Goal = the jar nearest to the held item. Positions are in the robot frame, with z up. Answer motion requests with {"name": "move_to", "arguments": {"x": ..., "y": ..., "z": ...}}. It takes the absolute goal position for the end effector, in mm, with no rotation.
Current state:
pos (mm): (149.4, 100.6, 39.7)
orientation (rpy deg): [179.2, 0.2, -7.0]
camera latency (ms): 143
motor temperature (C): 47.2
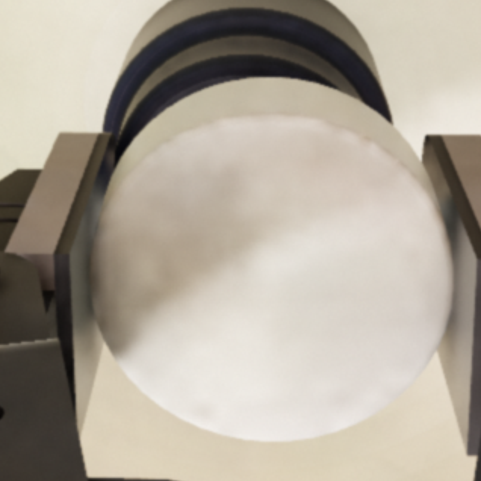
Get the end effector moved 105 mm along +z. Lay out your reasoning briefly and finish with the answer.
Now at (149.4, 100.6, 39.7)
Move by (0.0, 0.0, 105.0)
x: 149.4 + 0.0 = 149.4
y: 100.6 + 0.0 = 100.6
z: 39.7 + 105.0 = 144.7
Final answer: {"name": "move_to", "arguments": {"x": 149.4, "y": 100.6, "z": 144.7}}
